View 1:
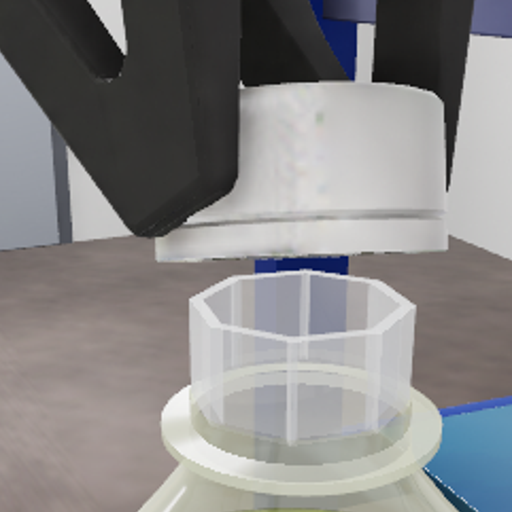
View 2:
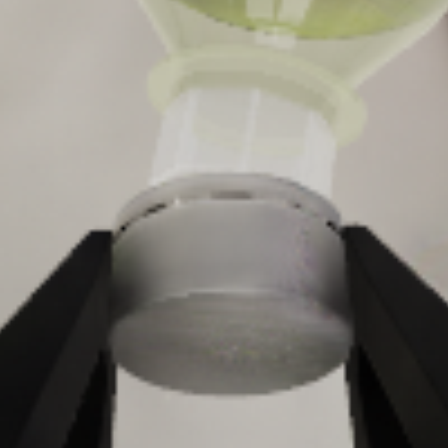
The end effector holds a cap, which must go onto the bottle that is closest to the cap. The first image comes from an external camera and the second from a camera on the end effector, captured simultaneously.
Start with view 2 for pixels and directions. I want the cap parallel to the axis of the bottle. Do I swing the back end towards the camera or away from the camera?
away
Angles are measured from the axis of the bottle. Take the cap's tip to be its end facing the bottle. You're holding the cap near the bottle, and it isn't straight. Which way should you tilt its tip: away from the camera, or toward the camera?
toward
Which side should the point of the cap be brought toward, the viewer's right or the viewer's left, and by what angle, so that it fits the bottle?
The viewer's right, 9°
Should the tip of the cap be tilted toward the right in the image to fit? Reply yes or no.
yes
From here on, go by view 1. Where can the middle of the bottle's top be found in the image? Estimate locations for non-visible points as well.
(301, 302)
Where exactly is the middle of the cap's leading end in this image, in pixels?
(298, 256)
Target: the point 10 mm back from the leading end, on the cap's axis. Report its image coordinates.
(296, 163)
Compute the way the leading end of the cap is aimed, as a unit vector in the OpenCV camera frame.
[0.04, 1.00, 0.08]
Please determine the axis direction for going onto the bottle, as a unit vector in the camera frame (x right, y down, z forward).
[0.03, 0.93, 0.37]
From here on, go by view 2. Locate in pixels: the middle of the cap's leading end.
(228, 237)
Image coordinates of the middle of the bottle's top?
(238, 199)
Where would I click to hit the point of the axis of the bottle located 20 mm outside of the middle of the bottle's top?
(212, 349)
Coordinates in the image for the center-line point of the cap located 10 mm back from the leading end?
(229, 306)
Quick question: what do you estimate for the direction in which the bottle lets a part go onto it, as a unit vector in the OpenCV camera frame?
[0.18, -0.85, 0.50]
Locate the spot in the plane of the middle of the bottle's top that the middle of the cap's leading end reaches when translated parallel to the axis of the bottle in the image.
(235, 199)
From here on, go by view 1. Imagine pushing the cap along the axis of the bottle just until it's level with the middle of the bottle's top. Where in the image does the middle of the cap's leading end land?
(297, 303)
